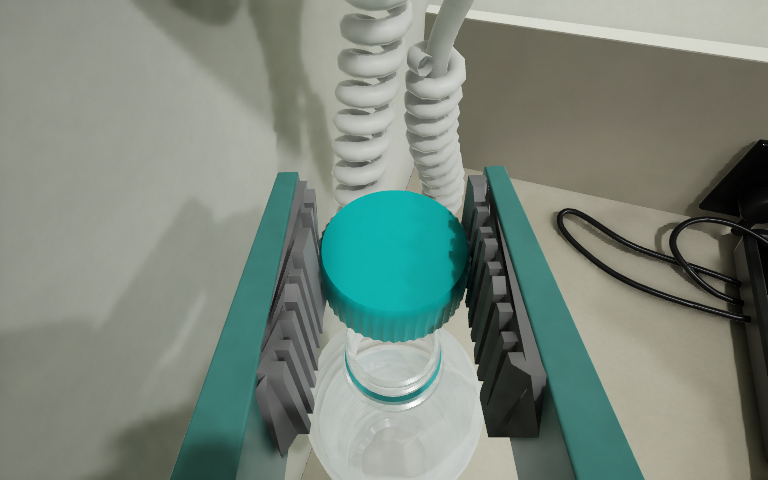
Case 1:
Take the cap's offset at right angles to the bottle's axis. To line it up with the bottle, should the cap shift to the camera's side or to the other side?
the camera's side
